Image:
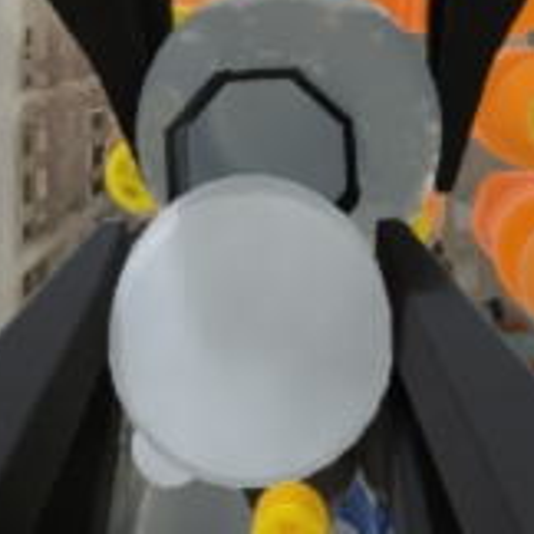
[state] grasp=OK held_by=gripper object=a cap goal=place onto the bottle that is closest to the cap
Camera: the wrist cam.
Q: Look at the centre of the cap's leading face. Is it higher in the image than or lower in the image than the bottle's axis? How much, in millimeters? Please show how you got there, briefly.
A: Leading end at (251, 305), bottle at (259, 166)
Gap along the axis ≈ 3.9 mm
Pushed straight on, it lands at (254, 295)
Its miss has a component of 129.3 px toward the bottom of the picture
Scale that way ≈ 8.54 px/mm
Offset = 129.3 / 8.54 = 15.1 mm
Answer: lower, 15.1 mm
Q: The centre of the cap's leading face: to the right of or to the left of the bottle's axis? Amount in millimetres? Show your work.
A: Leading end at (251, 305), bottle at (259, 166)
Gap along the axis ≈ 3.9 mm
Pushed straight on, it lands at (254, 295)
Its miss has a component of 4.7 px to the left
Scale that way ≈ 8.27 px/mm
Offset = 4.7 / 8.27 = 0.6 mm
Answer: left, 0.6 mm
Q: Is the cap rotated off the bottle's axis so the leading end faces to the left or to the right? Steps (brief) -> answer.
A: Leading end at (251, 305)
10 mm back along its center line: (250, 335)
If it were straight, that would be at (241, 333)
The difference has a component of 9.1 px to the right
At about 9.55 px/mm, that's 9.1 / 9.55 = 1.0 mm
Its tail end leans asin(1.0 / 10) = 6° that way, so its leading end points to the left
Answer: left
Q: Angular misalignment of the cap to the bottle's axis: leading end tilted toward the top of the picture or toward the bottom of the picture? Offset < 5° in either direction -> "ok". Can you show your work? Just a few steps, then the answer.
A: Leading end at (251, 305)
10 mm back along its center line: (250, 335)
If it were straight, that would be at (241, 333)
The difference has a component of 1.2 px toward the bottom of the picture
At about 9.99 px/mm, that's 1.2 / 9.99 = 0.1 mm
Its tail end leans asin(0.1 / 10) = 1° that way, so its leading end points toward the top of the picture
Answer: ok
